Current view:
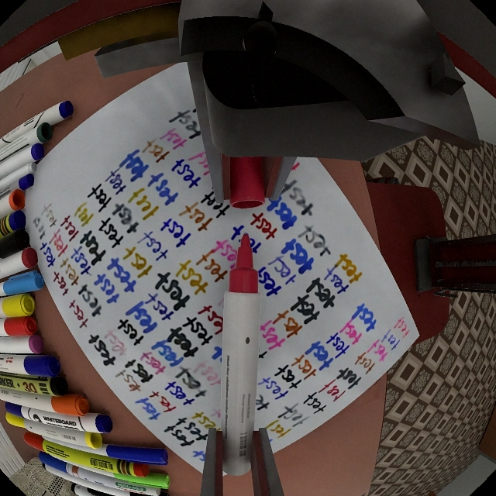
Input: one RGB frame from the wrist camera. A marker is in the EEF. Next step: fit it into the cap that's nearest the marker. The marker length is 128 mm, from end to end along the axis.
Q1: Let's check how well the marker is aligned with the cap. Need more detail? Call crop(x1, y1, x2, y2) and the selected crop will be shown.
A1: crop(180, 150, 320, 290)
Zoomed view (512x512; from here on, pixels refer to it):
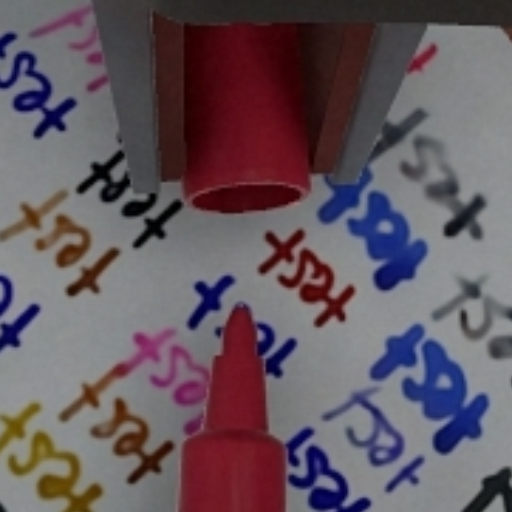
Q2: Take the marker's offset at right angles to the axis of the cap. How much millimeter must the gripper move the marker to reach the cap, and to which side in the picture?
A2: 1.7 mm to the right
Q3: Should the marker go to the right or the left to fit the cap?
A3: It should go to the right.
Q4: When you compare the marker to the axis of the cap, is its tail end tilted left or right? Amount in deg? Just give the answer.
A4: 7° left
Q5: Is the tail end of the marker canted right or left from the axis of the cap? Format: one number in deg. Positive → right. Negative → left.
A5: -7
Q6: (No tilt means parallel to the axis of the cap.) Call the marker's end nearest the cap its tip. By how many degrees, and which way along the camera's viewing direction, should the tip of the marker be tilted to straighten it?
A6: 6° toward the camera
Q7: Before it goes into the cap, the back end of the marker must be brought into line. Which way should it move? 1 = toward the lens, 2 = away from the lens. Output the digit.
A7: 2
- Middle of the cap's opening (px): x=246, y=198
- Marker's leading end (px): x=241, y=304
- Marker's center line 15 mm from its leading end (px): x=235, y=424
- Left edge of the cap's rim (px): x=191, y=203
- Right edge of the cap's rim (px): x=302, y=195
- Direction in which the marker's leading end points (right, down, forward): [0.05, -0.99, 0.16]
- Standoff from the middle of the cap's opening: 0.0131 m
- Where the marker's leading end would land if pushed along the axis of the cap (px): x=233, y=202
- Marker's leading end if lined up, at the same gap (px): x=254, y=302
